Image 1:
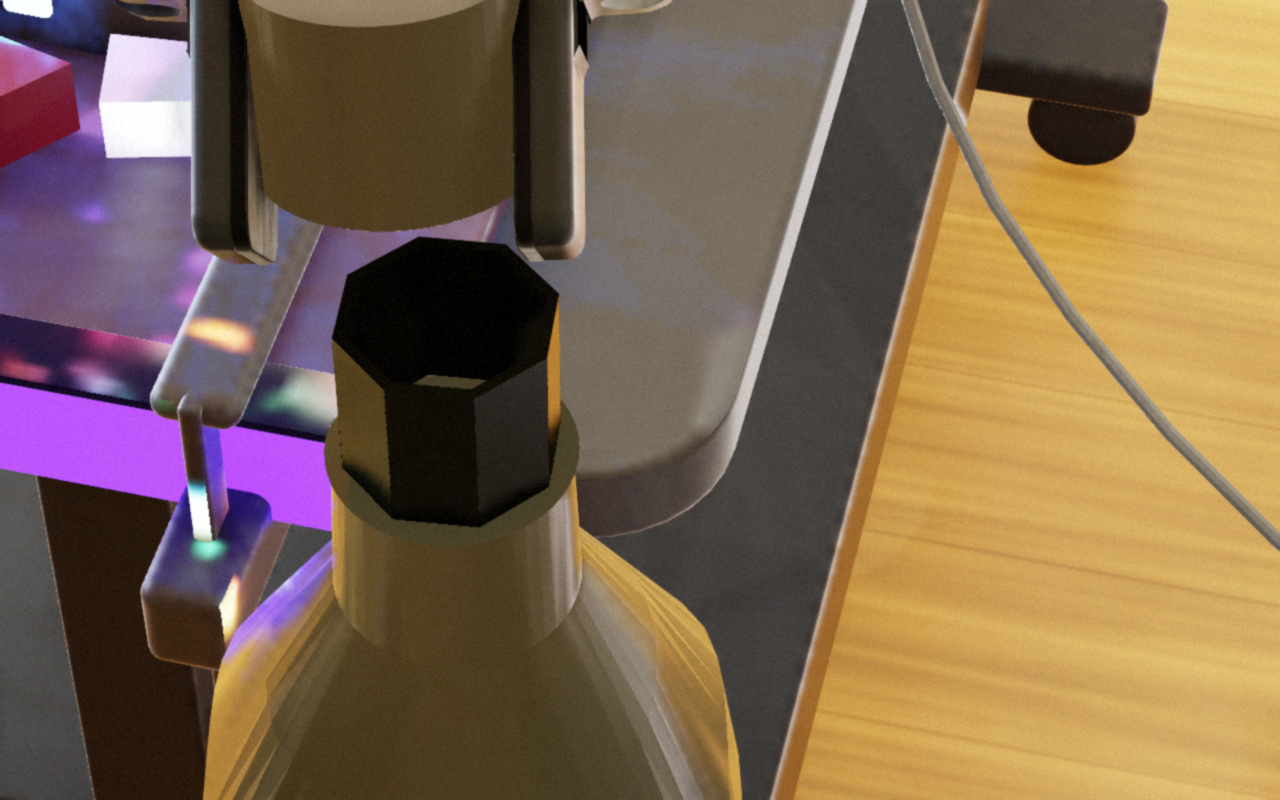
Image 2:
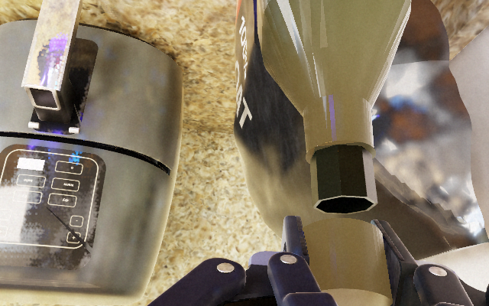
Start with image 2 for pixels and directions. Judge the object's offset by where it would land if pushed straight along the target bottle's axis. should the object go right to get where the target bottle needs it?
yes
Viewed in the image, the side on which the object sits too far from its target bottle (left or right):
Left
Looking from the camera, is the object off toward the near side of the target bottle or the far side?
Near side
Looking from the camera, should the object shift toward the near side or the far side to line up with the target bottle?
Far side
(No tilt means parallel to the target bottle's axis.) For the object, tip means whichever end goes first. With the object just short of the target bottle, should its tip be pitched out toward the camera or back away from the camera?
Out toward the camera
